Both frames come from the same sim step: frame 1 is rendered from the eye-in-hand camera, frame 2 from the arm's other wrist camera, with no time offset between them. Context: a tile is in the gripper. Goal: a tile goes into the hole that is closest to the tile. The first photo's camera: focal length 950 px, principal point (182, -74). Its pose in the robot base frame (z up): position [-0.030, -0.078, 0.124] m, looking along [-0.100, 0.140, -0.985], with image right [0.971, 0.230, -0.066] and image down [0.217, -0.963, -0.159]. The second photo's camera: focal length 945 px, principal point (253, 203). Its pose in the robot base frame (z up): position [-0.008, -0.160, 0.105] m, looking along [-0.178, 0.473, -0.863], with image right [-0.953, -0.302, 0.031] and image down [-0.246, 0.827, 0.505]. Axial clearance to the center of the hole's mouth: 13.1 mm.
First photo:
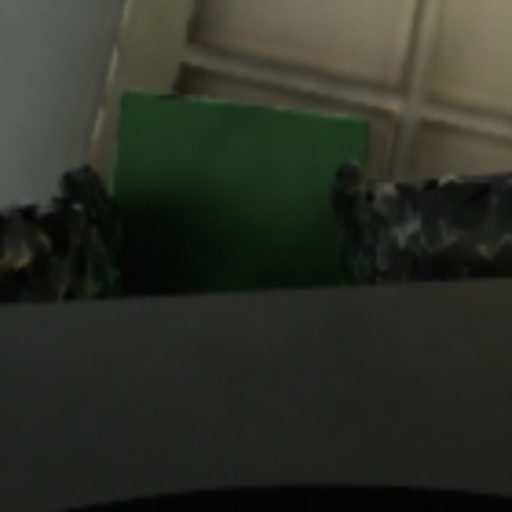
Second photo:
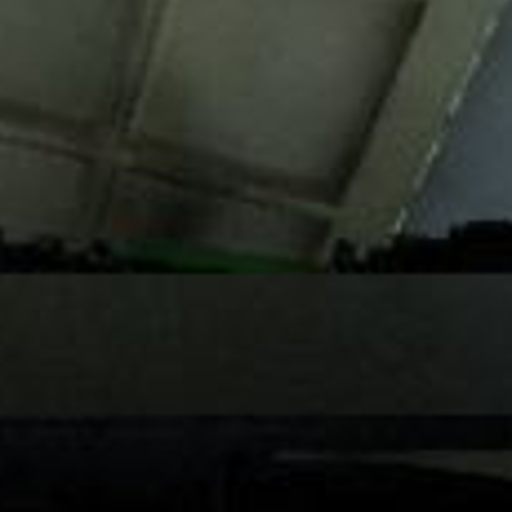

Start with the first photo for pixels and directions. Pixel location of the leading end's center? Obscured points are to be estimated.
(231, 225)

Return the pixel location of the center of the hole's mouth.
(262, 198)

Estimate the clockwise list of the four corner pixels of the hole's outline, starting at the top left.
(177, 58), (399, 111), (352, 346), (124, 286)

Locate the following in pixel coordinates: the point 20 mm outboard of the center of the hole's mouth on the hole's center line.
(266, 223)

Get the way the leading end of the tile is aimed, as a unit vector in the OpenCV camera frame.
[0.06, 0.15, 0.99]

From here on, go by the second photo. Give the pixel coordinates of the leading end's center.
(224, 343)

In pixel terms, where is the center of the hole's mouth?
(195, 285)

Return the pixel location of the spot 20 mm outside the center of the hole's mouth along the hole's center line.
(191, 390)

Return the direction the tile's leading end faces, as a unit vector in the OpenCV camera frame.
[-0.03, -0.50, 0.87]

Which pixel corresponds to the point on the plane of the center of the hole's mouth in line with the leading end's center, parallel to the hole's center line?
(223, 278)

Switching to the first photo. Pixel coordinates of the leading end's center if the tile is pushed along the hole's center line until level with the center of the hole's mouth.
(233, 209)

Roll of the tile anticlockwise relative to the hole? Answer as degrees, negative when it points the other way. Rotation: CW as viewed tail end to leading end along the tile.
6

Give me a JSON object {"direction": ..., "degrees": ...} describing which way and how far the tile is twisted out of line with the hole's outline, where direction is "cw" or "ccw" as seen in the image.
{"direction": "ccw", "degrees": 6}

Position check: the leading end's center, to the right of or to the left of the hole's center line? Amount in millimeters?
3.5 mm left

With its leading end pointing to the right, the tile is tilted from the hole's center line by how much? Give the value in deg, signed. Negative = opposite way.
0

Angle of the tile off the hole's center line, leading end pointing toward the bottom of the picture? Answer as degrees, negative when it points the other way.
-1

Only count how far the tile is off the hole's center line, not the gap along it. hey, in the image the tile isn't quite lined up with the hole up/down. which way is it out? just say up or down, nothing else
down

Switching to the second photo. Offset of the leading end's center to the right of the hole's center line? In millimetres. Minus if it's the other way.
3.6

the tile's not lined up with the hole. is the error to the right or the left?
to the right
